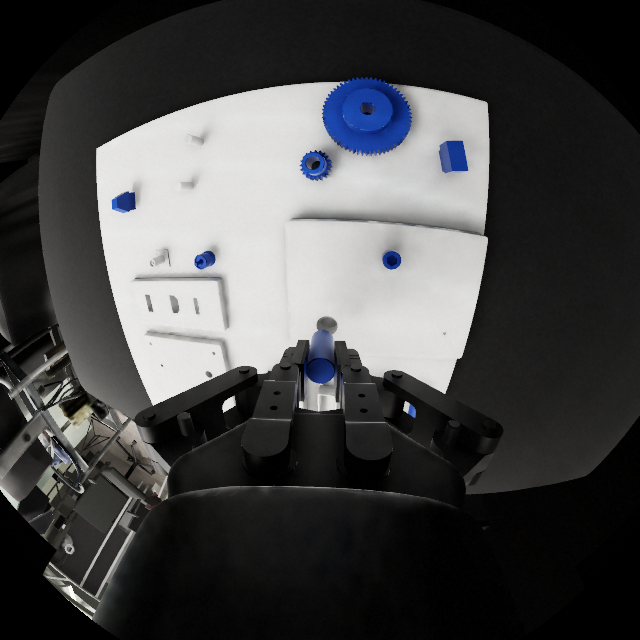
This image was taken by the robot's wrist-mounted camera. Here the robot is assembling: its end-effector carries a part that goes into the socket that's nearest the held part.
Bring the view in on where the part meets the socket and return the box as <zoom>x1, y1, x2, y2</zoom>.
<zoom>270, 300, 400, 430</zoom>
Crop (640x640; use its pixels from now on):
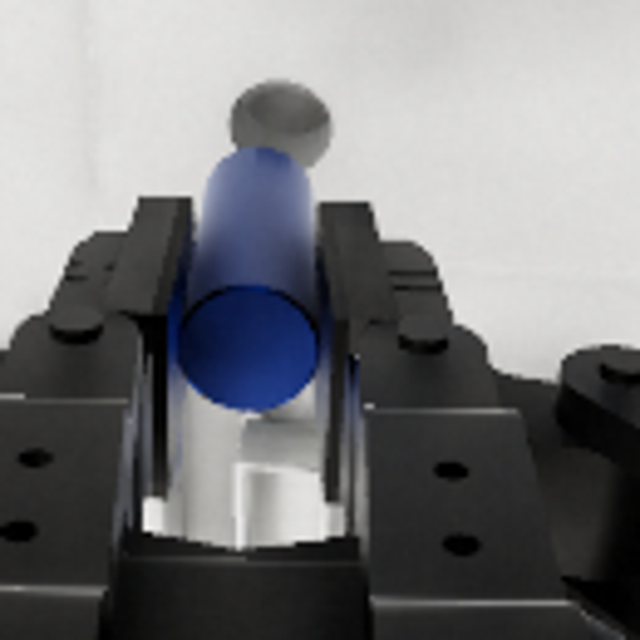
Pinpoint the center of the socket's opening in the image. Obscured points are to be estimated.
[280, 127]
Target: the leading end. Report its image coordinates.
[258, 197]
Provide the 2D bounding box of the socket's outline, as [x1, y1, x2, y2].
[228, 80, 332, 173]
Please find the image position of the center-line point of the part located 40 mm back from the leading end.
[250, 316]
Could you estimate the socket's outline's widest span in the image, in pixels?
104 px
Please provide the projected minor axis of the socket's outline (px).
92 px
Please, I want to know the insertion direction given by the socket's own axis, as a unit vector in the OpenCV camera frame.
[0.14, -0.43, 0.89]
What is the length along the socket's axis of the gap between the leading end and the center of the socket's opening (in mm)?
22.3 mm
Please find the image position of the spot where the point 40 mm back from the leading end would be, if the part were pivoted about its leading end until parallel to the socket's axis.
[213, 363]
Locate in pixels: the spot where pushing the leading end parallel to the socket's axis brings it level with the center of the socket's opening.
[277, 128]
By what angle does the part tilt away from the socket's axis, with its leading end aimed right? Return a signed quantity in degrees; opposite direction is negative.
-4.0
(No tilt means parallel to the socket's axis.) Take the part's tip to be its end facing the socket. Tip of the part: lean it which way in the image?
Right
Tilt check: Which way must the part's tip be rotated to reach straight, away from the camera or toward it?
The tip must be rotated 11.0° toward the camera.
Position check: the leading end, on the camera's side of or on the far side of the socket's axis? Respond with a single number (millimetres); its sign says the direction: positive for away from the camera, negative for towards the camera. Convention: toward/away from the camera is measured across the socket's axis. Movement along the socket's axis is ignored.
0.4
